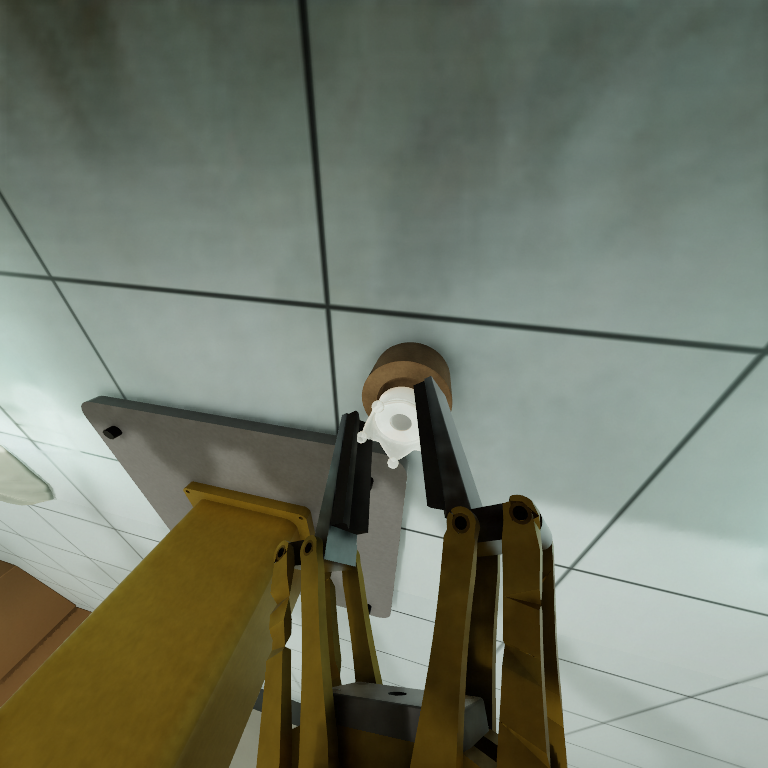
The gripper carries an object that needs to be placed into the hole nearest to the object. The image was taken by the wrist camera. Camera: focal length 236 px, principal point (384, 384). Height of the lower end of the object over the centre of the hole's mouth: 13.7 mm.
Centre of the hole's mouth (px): (405, 403)
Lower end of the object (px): (403, 409)
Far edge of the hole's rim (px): (400, 425)
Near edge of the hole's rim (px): (410, 378)
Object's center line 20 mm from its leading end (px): (399, 427)
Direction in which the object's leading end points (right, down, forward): [0.21, -0.48, 0.85]
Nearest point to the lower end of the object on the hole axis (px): (403, 413)
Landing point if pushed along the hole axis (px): (406, 399)
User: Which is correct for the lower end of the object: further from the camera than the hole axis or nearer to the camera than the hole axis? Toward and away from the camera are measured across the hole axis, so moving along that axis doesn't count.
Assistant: Nearer
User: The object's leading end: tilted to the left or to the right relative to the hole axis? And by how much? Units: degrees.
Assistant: 1° right
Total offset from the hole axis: 3.4 mm
